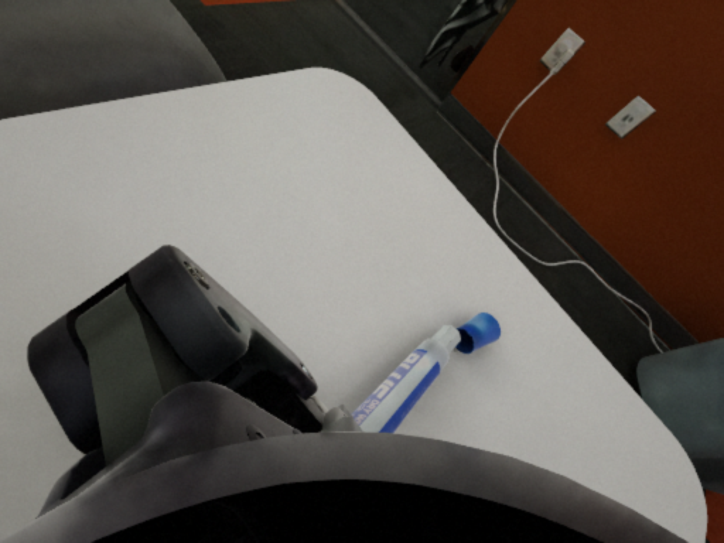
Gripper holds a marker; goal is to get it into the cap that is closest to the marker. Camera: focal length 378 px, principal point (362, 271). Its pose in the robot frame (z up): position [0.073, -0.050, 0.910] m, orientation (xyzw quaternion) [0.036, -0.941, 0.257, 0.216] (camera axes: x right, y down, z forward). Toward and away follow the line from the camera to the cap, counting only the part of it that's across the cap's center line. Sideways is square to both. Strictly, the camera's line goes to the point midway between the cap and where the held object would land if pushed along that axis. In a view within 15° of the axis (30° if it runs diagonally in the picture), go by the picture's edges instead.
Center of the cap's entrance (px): (462, 341)
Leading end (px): (450, 335)
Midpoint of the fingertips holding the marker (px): (343, 452)
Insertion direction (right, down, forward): [0.78, -0.25, 0.57]
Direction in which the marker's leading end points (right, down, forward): [0.59, -0.35, 0.73]
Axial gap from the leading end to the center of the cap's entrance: 7.6 mm
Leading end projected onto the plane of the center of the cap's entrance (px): (458, 330)

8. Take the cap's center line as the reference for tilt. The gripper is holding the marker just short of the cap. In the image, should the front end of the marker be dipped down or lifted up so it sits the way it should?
down

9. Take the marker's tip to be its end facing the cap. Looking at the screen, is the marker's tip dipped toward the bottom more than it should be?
No

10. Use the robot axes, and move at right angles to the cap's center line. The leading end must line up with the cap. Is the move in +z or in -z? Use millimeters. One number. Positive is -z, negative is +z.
1.5

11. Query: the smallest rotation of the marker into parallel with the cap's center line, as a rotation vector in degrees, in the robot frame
[-4, 8, -12]

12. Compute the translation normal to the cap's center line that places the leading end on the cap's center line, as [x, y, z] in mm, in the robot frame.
[-2.9, 5.5, -1.5]

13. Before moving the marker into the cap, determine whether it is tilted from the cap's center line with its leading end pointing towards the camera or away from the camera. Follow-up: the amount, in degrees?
Away, 9 degrees
